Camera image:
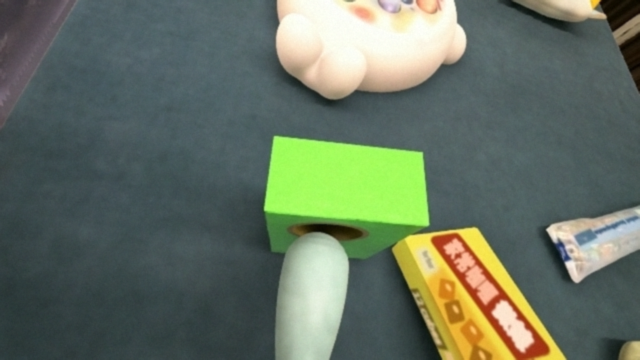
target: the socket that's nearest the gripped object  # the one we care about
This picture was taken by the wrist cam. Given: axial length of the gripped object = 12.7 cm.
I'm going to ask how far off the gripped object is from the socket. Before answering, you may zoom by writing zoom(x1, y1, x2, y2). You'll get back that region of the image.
zoom(230, 140, 450, 360)
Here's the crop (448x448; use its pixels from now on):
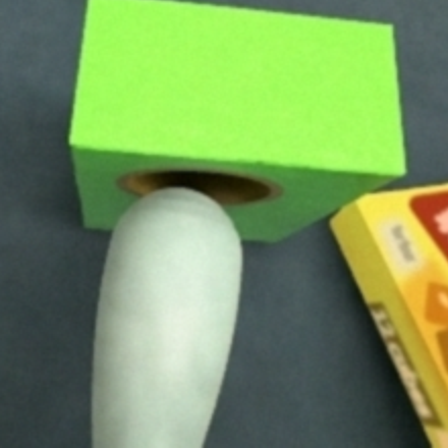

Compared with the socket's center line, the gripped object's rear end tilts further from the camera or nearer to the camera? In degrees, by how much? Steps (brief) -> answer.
If it were straight, the gripped object would be seen about 77° from end-on
It's seen about 69° from end-on
Its rear end leans 77 - 69 = 8° nearer to the camera, so its leading end points further from the camera
Answer: 8 degrees nearer

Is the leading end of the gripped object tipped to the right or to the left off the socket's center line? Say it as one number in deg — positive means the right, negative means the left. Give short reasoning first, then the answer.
Leading end at [185, 191]
50 mm back along its center line: [150, 414]
If it were straight, that would be at [173, 415]
The difference has a component of 22.0 px to the left
At about 4.63 px/mm, that's 22.0 / 4.63 = 4.8 mm
Its rear end leans asin(4.8 / 50) = 6° that way, so its leading end points to the right
Answer: 6

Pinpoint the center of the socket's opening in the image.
[199, 189]

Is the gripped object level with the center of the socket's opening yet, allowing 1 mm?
yes

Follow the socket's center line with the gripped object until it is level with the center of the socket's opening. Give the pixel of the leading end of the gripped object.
[185, 188]

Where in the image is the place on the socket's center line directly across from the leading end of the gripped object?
[199, 191]
